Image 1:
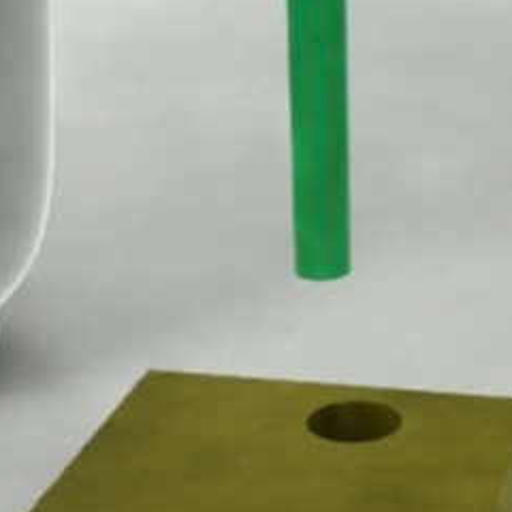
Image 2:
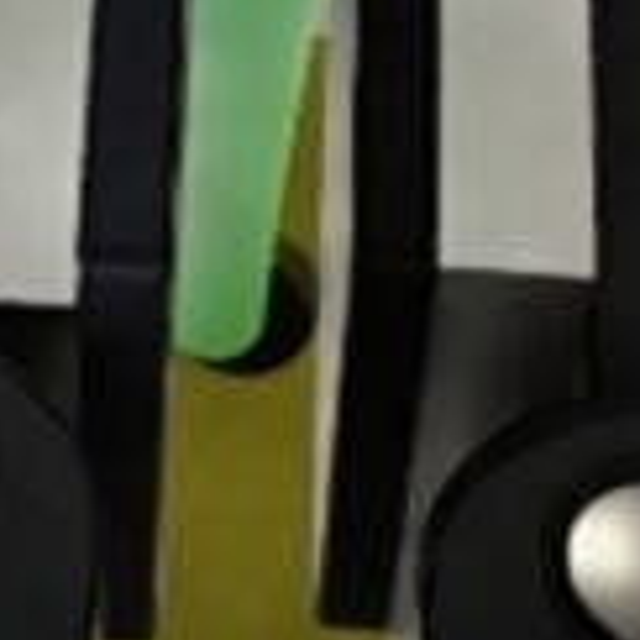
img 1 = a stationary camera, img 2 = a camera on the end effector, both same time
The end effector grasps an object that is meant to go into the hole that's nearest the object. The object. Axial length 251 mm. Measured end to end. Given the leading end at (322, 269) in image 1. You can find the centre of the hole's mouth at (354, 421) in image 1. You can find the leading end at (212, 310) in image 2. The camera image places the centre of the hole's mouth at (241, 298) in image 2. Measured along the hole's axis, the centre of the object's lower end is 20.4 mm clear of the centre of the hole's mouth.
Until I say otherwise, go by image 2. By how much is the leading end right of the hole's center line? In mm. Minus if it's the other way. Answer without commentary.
-3
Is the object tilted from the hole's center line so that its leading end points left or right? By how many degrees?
0.5 degrees left
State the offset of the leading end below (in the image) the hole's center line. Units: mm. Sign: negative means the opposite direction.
+4
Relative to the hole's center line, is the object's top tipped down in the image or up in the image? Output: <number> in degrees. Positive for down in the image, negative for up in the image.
0.0
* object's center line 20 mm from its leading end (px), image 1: (318, 122)
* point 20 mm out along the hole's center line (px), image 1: (351, 280)
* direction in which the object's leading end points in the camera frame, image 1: [0.03, 0.93, 0.37]
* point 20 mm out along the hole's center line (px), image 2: (246, 260)
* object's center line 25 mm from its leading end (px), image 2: (219, 259)
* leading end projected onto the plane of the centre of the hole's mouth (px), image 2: (209, 346)
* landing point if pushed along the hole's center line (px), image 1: (326, 412)
